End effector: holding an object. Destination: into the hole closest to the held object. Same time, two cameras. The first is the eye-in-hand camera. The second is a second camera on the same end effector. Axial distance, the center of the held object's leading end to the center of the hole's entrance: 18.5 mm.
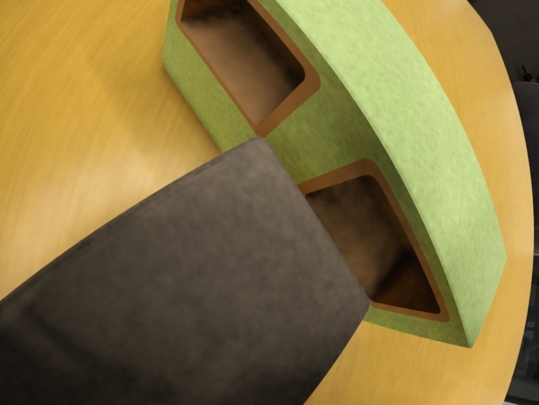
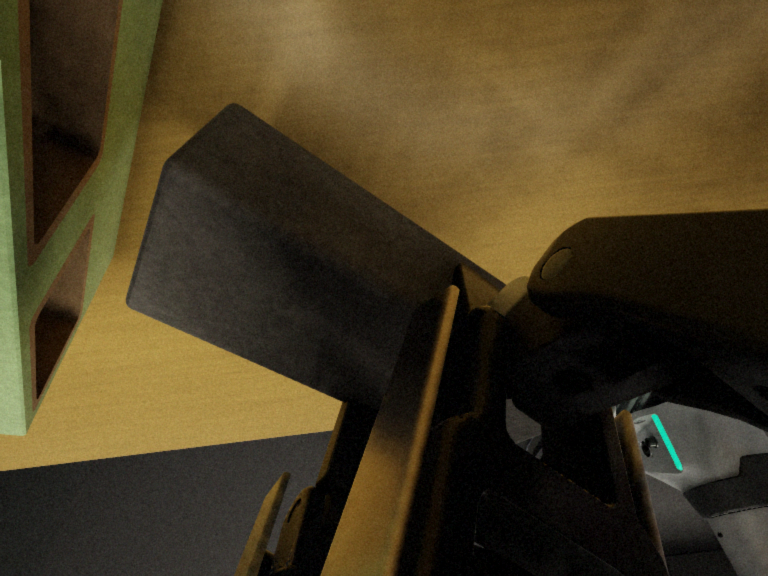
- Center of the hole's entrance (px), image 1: (373, 254)
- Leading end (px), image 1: (285, 236)
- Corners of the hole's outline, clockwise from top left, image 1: (302, 195), (373, 172), (442, 315), (370, 301)
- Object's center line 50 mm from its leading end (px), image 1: (133, 375)
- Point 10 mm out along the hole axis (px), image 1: (354, 277)
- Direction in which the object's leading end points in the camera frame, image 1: [0.63, -0.51, 0.59]
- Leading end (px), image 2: (173, 206)
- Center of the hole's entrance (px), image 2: (78, 94)
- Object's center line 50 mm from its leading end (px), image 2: (350, 300)
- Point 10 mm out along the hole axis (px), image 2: (142, 122)
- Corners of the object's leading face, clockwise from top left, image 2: (160, 159), (231, 96), (180, 232), (119, 307)
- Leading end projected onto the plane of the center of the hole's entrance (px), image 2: (80, 172)
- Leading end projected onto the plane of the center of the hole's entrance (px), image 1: (329, 197)
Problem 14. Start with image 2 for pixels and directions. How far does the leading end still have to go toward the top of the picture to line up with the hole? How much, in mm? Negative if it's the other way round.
13.9
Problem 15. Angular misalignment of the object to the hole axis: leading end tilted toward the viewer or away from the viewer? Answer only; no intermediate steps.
Away
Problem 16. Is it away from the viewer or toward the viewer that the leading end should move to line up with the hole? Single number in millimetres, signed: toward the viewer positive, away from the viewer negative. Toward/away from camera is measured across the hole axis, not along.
17.3
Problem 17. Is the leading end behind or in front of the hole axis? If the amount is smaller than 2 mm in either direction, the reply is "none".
Behind
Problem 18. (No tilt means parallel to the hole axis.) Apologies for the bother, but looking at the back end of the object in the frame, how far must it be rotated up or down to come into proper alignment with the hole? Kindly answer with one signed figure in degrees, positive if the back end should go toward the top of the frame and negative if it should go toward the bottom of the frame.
+9°
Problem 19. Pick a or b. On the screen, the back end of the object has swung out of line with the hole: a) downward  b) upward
a
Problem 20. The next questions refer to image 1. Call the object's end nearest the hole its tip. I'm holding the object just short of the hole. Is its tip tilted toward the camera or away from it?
Away from the camera.
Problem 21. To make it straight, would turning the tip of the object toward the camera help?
Yes
